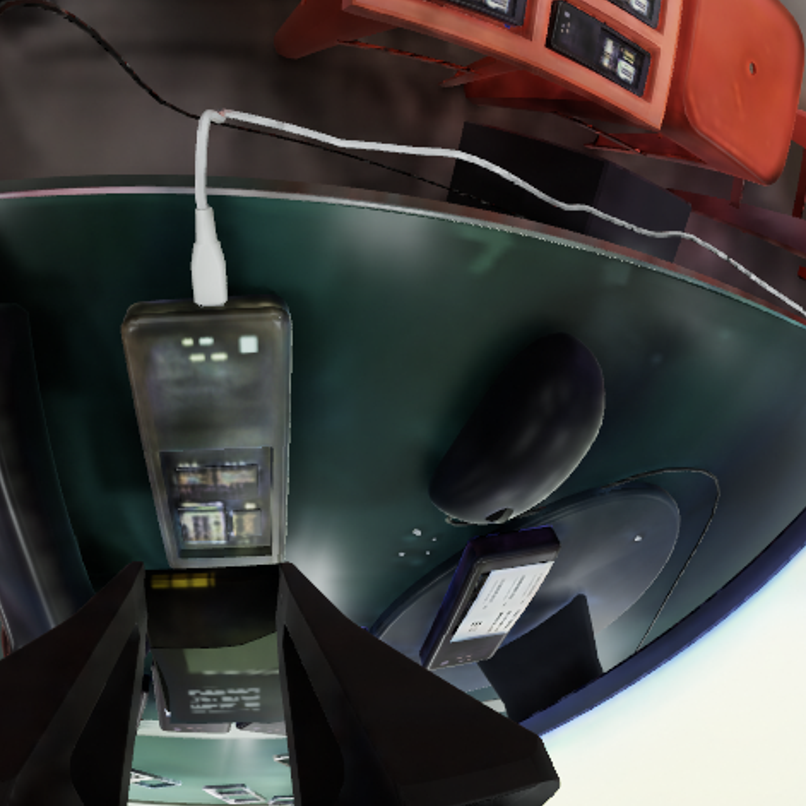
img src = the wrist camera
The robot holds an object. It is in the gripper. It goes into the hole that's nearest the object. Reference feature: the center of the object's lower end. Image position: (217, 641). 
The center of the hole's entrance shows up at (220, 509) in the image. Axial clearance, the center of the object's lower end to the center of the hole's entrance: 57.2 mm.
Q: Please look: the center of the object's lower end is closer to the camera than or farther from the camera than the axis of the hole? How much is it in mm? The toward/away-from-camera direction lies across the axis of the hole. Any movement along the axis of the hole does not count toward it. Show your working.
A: Leading end at (217, 641), hole at (220, 509)
Gap along the axis ≈ 57.2 mm
Pushed straight in, it lands at (218, 490)
Its miss has a component of 19.4 px closer to the camera
Scale that way ≈ 2.0 px/mm
Offset = 19.4 / 2.0 = 9.7 mm
Answer: Closer, 9.7 mm
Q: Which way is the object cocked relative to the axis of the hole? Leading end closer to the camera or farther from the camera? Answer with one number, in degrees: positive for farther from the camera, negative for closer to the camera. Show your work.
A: If it were straight, the object would be seen about 62° from end-on
It's seen about 48° from end-on
Its rear end leans 62 - 48 = 14° closer to the camera, so its leading end points farther from the camera
Answer: 14
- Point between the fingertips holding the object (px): (211, 583)
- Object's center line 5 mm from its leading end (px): (217, 655)
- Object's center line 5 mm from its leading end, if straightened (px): (217, 657)
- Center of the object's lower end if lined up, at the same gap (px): (220, 657)
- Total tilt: 14 degrees
